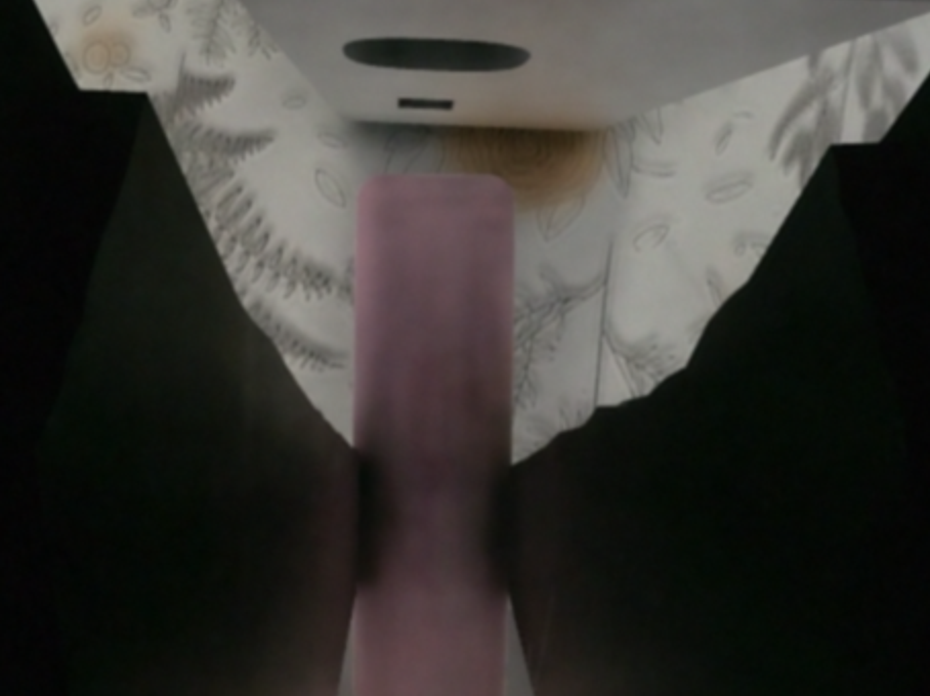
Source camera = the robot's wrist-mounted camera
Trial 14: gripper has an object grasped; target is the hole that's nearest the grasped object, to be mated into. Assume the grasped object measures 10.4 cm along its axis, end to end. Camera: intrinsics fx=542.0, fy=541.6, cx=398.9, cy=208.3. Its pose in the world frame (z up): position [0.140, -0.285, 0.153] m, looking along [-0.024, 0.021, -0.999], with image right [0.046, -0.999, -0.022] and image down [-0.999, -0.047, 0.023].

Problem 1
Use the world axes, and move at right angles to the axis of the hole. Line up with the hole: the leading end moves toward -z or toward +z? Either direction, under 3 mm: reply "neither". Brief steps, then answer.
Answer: Move to the right ≈ -0.8 mm, along [0.00, -1.00, 0.04]
Move away from the viewer ≈ 1.6 mm, along [0.00, -0.04, -1.00]
z: -0.8 × 0.04 + 1.6 × -1.0 = -1.6 mm
=> neither
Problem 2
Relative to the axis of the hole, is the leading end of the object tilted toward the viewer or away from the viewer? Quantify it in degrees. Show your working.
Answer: Leading end at (435, 174)
50 mm back along its center line: (430, 503)
If it were straight, that would be at (418, 516)
The difference has a component of 12.5 px away from the viewer
At about 3.87 px/mm, that's 12.5 / 3.87 = 3.2 mm
Its back end leans asin(3.2 / 50) = 4° that way, so its leading end points toward the viewer
=> Toward, 4 deg
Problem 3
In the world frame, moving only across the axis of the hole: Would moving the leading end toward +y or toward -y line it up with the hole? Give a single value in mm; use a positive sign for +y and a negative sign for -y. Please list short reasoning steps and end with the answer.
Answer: Move to the right ≈ -0.8 mm, along [0.00, -1.00, 0.04]
Move away from the viewer ≈ 1.6 mm, along [0.00, -0.04, -1.00]
y: -0.8 × -1.0 + 1.6 × -0.04 = 0.7 mm
=> 0.7
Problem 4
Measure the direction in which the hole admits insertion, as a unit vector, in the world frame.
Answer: [1.00, 0.00, 0.00]
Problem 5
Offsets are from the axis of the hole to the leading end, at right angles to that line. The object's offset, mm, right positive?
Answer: 0.8 mm
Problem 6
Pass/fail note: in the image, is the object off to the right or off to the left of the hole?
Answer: Off to the right
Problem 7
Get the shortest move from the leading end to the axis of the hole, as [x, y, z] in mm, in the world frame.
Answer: [0.0, 0.7, -1.6]
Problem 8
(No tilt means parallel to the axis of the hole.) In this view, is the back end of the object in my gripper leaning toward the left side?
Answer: No
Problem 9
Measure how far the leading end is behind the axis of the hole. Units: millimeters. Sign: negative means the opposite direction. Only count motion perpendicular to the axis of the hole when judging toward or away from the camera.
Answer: -1.6
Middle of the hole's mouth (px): (435, 56)
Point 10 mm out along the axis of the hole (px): (432, 125)
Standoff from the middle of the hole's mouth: 17.2 mm
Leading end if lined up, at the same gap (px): (429, 174)
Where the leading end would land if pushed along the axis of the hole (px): (441, 53)
